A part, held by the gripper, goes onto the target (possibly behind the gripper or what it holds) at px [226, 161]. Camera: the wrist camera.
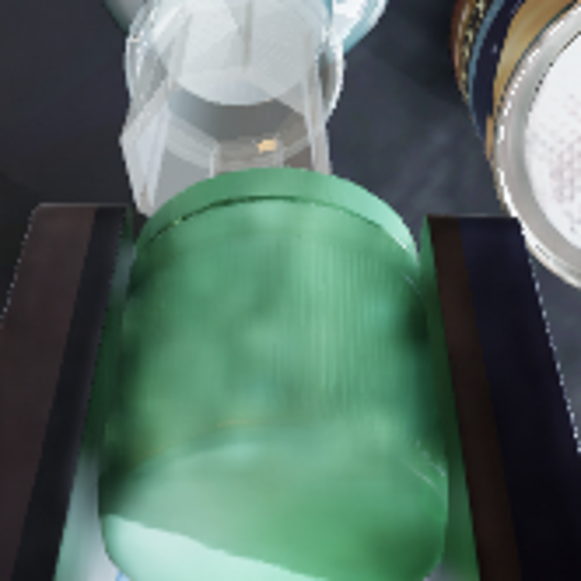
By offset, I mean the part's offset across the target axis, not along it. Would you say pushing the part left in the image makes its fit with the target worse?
No

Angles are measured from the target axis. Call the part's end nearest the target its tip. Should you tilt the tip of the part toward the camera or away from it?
away

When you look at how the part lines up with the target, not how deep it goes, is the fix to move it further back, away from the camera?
No
